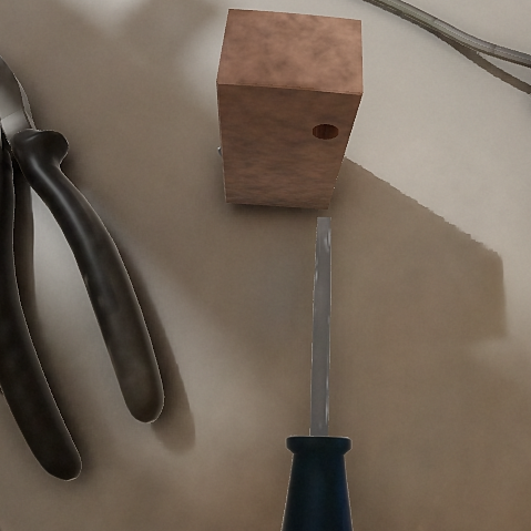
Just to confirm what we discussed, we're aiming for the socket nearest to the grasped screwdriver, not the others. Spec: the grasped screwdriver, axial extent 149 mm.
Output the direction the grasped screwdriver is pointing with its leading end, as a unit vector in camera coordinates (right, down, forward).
[0.02, -0.93, 0.36]
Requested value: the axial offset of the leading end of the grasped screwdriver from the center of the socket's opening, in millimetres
27.5
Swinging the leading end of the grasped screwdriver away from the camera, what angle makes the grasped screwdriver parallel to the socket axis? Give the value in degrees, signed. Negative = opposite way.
+1.2
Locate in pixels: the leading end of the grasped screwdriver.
[324, 217]
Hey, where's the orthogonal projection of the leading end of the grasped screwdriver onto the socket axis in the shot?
[323, 209]
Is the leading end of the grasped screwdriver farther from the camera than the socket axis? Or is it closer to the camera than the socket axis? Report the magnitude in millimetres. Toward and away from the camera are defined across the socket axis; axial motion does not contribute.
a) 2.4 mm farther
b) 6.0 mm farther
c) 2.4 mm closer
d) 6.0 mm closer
b
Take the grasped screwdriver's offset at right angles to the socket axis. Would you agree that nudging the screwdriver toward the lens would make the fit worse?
No
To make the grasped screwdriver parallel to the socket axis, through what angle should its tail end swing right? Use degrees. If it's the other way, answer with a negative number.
+0.2
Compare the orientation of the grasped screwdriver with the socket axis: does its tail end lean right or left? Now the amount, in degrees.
0.2° left
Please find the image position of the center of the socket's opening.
[325, 131]
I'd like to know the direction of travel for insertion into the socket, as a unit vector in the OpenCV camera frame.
[0.02, -0.93, 0.38]
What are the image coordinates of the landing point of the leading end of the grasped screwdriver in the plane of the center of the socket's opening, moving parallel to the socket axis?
[325, 142]
